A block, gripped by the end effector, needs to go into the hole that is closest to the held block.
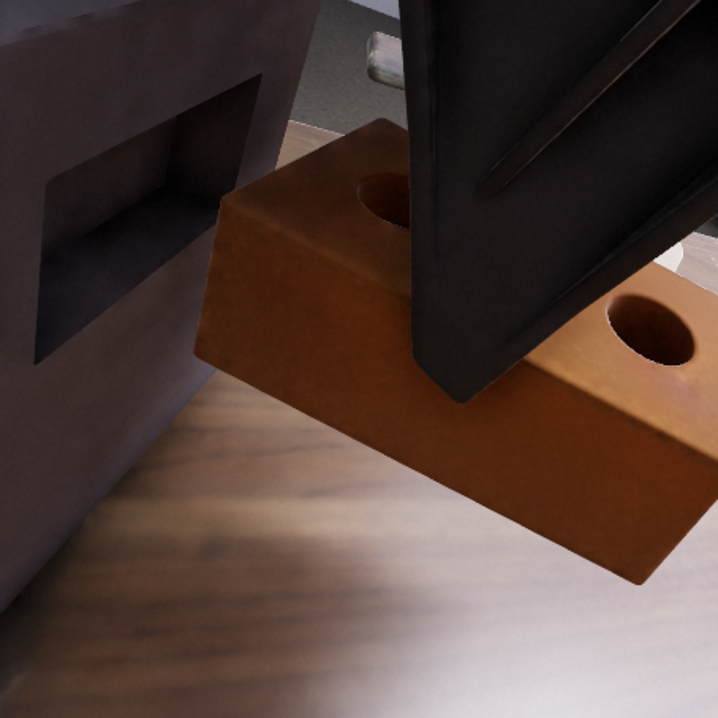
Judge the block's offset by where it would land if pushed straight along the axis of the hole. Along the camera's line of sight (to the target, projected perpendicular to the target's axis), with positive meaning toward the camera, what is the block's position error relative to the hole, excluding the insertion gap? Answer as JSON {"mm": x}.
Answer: {"mm": -14}
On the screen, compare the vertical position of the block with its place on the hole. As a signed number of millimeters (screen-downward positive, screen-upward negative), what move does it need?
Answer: +7 mm
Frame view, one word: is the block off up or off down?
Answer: up
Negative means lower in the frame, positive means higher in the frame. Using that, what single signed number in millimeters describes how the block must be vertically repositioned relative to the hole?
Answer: -7 mm
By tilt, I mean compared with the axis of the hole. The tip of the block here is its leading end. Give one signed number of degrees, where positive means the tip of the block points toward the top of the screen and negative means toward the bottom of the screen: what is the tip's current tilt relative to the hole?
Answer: 4
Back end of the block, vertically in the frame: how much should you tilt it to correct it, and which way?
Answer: 4°, up
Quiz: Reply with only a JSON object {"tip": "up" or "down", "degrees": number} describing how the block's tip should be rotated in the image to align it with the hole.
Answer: {"tip": "down", "degrees": 4}
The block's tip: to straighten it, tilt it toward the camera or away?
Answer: Toward, by 8°.
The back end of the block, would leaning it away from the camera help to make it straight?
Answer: Yes
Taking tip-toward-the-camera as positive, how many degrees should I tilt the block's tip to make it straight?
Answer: 8 degrees
